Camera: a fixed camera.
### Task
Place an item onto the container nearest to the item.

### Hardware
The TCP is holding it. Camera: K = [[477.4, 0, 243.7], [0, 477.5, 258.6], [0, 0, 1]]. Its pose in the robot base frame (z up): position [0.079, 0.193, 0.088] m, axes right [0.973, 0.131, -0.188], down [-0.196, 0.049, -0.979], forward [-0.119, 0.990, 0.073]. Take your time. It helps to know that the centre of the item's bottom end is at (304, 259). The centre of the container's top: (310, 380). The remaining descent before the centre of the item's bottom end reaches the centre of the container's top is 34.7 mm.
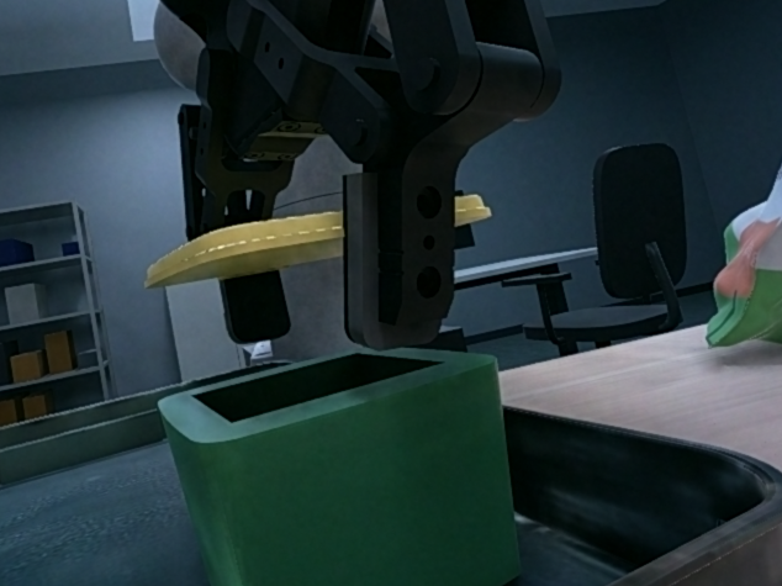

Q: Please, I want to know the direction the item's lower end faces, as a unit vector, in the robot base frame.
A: [0.01, -0.01, -1.00]
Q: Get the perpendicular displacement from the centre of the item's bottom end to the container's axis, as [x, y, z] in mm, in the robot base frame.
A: [-5.4, -4.2, 0.0]
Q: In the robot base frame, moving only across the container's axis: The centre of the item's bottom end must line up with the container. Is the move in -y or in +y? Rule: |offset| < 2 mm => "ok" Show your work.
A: Move right ≈ -5.5 mm, along [1.00, 0.01, 0.00]
Move away from the camera ≈ -4.1 mm, along [-0.01, 1.00, 0.00]
y: -5.5 × 0.01 + -4.1 × 1.0 = -4.2 mm
Final answer: -y
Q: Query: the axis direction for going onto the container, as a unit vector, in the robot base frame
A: [0.00, 0.00, -1.00]
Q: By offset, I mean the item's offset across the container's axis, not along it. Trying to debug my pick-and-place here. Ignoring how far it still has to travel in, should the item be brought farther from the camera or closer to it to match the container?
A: Closer
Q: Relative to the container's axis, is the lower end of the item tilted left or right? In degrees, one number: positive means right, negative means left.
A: 0
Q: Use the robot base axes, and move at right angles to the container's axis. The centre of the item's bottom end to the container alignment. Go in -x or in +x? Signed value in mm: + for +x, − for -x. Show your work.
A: Move right ≈ -5.5 mm, along [1.00, 0.01, 0.00]
Move away from the camera ≈ -4.1 mm, along [-0.01, 1.00, 0.00]
x: -5.5 × 1.0 + -4.1 × -0.01 = -5.5 mm
Final answer: -5.5
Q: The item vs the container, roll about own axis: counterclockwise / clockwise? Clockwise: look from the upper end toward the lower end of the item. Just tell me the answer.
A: Counterclockwise
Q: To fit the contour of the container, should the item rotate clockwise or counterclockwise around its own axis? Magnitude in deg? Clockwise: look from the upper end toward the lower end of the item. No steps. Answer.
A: Clockwise, 8°
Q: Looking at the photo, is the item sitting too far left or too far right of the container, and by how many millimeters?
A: Too far right, 5.5 mm
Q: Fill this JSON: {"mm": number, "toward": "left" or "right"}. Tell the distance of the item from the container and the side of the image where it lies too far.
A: {"mm": 5.5, "toward": "right"}
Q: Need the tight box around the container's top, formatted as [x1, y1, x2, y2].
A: [151, 344, 524, 453]
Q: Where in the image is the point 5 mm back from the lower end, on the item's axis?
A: (301, 243)
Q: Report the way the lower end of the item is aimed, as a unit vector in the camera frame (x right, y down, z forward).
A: [0.19, 0.98, -0.08]
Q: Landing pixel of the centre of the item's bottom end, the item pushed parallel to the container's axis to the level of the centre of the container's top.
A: (328, 374)
